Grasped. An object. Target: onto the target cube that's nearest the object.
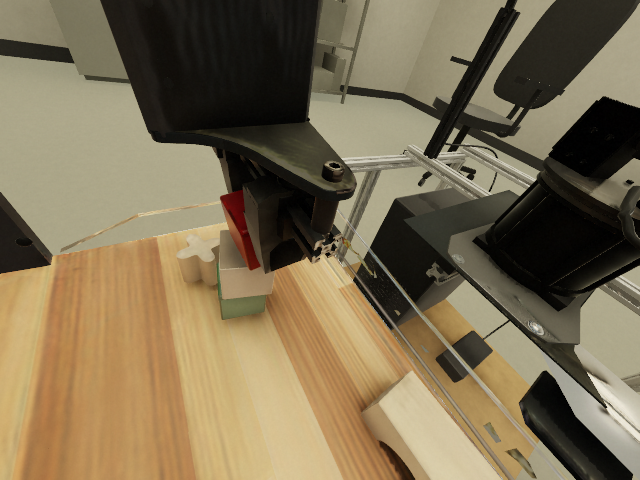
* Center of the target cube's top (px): (247, 246)
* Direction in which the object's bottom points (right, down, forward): [-0.09, 0.65, 0.75]
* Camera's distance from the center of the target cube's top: 14.1 cm
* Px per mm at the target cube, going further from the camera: 1.3
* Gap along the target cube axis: 5.4 mm
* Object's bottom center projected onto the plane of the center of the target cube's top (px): (265, 249)

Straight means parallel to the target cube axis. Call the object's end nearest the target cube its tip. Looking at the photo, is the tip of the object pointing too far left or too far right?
It's pointing too far right.

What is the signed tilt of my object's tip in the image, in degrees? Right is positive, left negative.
8°

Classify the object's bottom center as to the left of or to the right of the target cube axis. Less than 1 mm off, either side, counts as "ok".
Right

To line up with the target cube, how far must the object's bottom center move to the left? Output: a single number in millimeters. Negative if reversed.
+10.1

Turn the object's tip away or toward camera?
toward

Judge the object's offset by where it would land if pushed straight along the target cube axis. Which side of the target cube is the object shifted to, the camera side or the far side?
The camera side, 1.8 mm.

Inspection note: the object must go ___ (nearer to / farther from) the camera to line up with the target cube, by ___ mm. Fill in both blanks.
Farther from, 1.8 mm

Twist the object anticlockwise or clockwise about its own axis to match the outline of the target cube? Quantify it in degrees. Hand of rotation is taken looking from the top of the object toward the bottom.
Clockwise, 17 degrees
